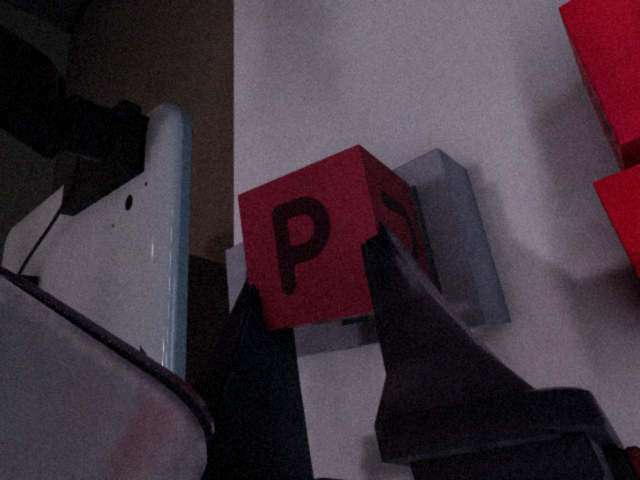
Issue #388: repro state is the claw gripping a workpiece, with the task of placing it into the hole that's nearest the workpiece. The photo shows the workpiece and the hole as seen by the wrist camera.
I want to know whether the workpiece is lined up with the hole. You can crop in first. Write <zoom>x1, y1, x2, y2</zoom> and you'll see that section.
<zoom>220, 100, 540, 420</zoom>
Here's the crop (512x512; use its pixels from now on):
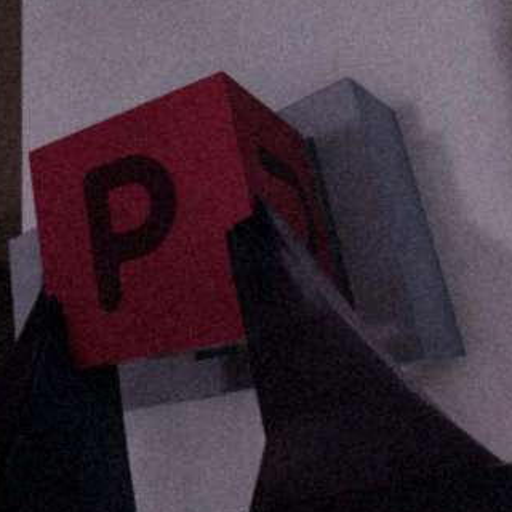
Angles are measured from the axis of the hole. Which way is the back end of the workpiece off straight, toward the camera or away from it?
Toward the camera, by 11°.
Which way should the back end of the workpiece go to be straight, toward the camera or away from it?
Away from the camera, by 11°.
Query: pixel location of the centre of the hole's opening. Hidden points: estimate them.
[251, 253]
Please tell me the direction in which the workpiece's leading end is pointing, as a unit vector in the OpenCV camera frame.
[0.51, 0.12, 0.85]
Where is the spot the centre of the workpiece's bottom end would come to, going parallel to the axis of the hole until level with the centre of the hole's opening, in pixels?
[253, 253]
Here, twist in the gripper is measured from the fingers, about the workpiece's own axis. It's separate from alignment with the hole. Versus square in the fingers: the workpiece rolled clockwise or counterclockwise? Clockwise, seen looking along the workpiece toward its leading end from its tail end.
clockwise
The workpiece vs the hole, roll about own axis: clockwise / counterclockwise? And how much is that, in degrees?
clockwise, 1 degree
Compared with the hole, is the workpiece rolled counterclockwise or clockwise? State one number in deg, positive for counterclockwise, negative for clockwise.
-1
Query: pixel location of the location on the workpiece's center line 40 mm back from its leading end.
[158, 233]
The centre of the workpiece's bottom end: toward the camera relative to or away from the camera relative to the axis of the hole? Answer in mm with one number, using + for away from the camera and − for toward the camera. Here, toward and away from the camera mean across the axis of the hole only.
-1
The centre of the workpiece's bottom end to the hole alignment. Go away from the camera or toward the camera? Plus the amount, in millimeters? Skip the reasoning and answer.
away, 1 mm
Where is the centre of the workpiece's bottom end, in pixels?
[234, 249]
